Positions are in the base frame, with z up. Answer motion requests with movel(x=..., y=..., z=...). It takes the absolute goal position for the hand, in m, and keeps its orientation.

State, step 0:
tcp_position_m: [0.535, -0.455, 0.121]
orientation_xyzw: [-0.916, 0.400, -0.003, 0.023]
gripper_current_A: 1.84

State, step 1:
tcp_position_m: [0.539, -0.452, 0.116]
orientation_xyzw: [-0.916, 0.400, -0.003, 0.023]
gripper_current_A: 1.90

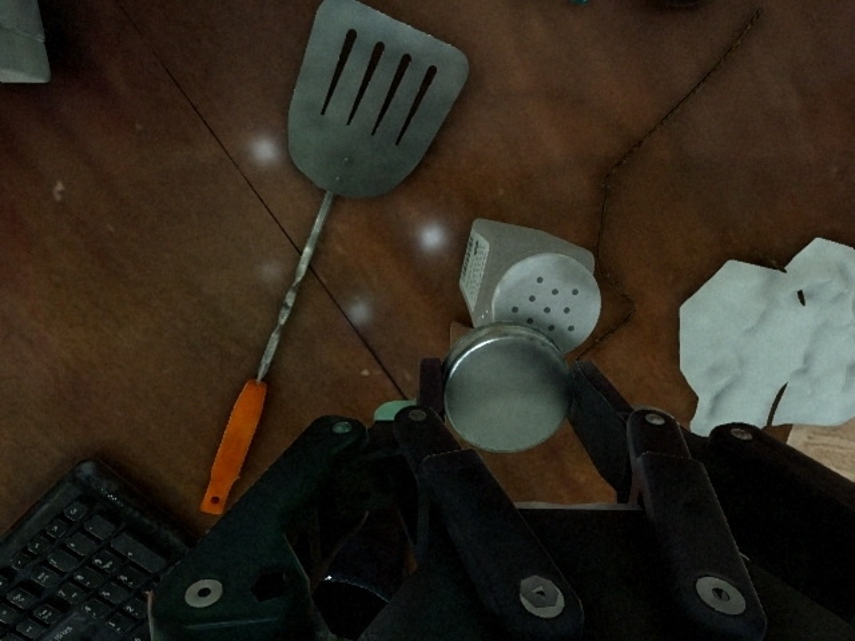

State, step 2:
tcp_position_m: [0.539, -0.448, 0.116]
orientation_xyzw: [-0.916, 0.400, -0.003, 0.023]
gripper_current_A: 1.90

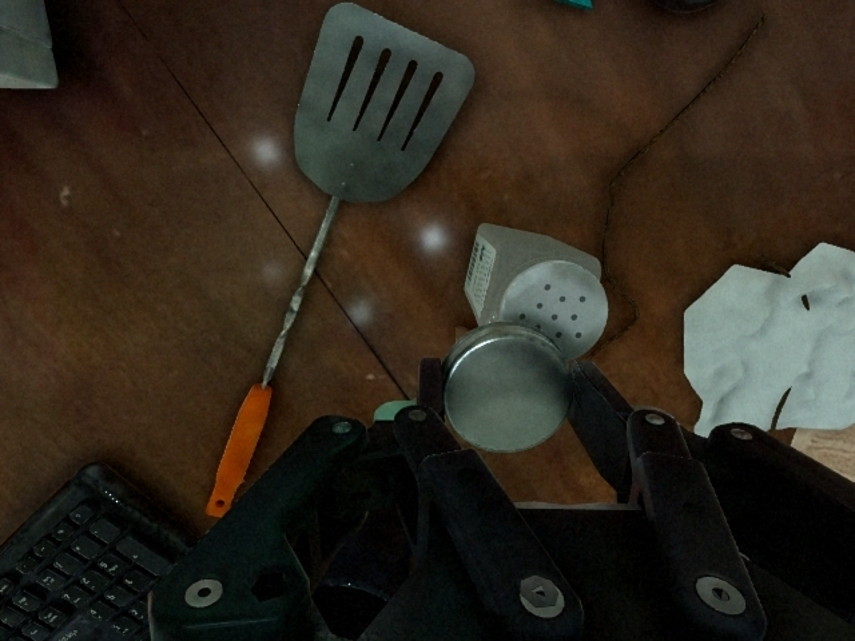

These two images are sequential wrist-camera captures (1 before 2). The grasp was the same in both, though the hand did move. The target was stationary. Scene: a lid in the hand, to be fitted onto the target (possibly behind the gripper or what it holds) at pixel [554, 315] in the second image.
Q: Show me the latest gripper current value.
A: 1.90 A
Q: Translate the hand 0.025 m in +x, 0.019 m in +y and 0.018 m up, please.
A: movel(x=0.564, y=-0.429, z=0.134)
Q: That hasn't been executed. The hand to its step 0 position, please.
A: movel(x=0.535, y=-0.455, z=0.121)
